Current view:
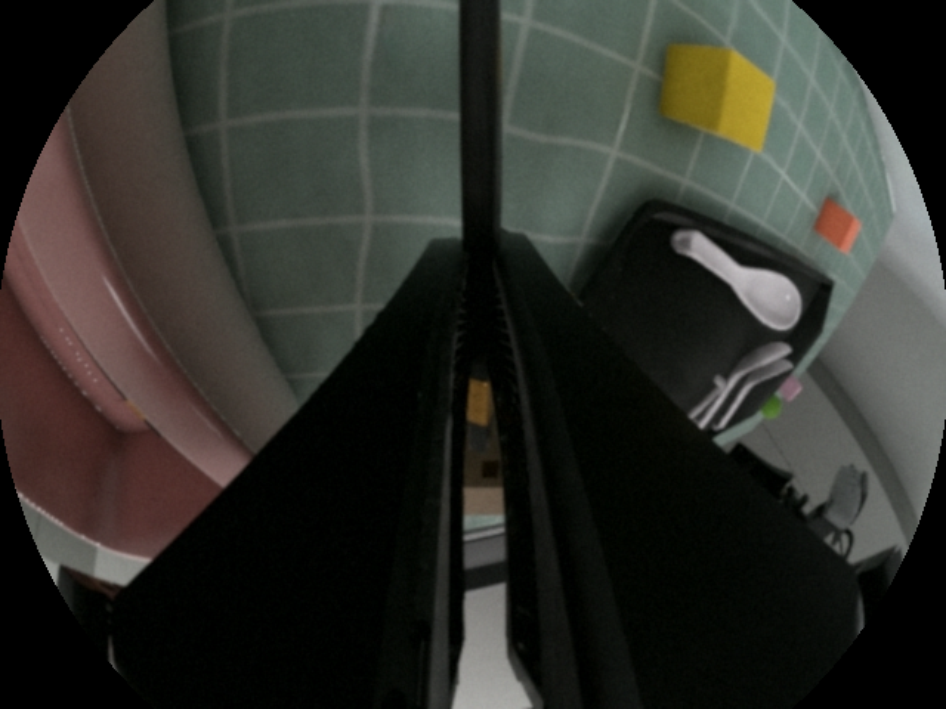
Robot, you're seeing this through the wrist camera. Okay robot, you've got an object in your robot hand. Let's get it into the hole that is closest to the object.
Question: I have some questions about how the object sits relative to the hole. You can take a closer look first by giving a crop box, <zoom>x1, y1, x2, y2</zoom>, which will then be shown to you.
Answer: <zoom>420, 350, 570, 500</zoom>
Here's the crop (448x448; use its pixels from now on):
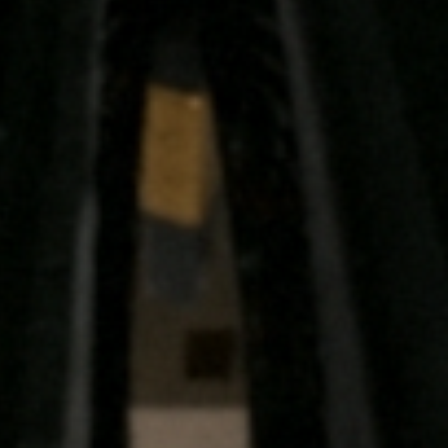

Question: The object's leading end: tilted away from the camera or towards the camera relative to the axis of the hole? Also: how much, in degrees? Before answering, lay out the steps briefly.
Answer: Leading end at (181, 281)
30 mm back along its center line: (182, 110)
If it were straight, that would be at (184, 101)
The difference has a component of 8.2 px towards the camera
At about 9.43 px/mm, that's 8.2 / 9.43 = 0.9 mm
Its tail end leans asin(0.9 / 30) = 2° that way, so its leading end points away from the camera
Final answer: away, 2°

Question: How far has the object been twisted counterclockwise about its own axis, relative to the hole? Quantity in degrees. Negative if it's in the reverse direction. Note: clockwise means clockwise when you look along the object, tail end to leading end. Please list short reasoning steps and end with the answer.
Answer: Across its leading end, its midline runs from (156, 273) to (205, 289)
Matched to the hole, that would run from (155, 281) to (207, 281)
So it's rolled about 21° clockwise
Final answer: -21

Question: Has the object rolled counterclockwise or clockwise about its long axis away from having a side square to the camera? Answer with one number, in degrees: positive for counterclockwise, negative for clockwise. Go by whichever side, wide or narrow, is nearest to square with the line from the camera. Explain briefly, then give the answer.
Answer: Across its leading end, its midline runs from (156, 273) to (205, 289)
Square to the camera, that would run from (155, 280) to (207, 281)
So it's rolled about 20° clockwise
Final answer: -20
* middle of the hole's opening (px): (210, 355)
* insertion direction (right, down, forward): [0.01, 0.71, 0.71]
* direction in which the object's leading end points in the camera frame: [0.01, 0.69, 0.73]
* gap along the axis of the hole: 18.5 mm
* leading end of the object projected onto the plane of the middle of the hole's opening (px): (179, 353)
